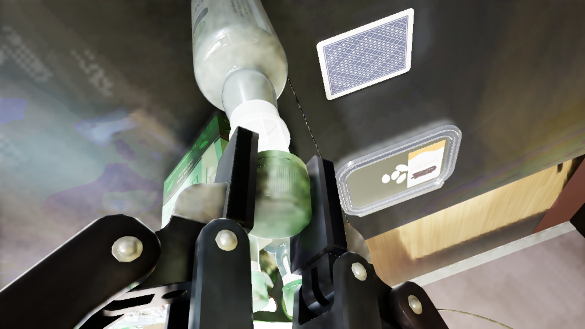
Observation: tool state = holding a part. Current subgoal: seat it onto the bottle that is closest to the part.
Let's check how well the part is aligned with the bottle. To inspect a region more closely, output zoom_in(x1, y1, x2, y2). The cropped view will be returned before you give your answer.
zoom_in(190, 100, 340, 250)
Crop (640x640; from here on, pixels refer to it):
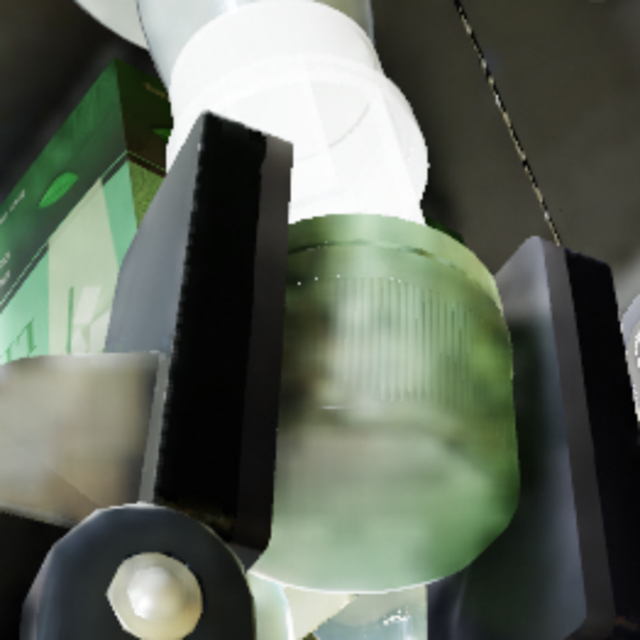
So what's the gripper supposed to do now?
Swing the part's back end 12° right and 3° away from the camera, pivoting on its leading end. Shift the part 2 mm left and 2 mm toward the camera. Then slide it straight on.
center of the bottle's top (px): x=322, y=264
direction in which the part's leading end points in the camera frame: [-0.03, -0.71, 0.70]
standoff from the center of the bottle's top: 5 mm
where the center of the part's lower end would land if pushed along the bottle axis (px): x=345, y=275
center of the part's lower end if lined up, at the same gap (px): x=333, y=307
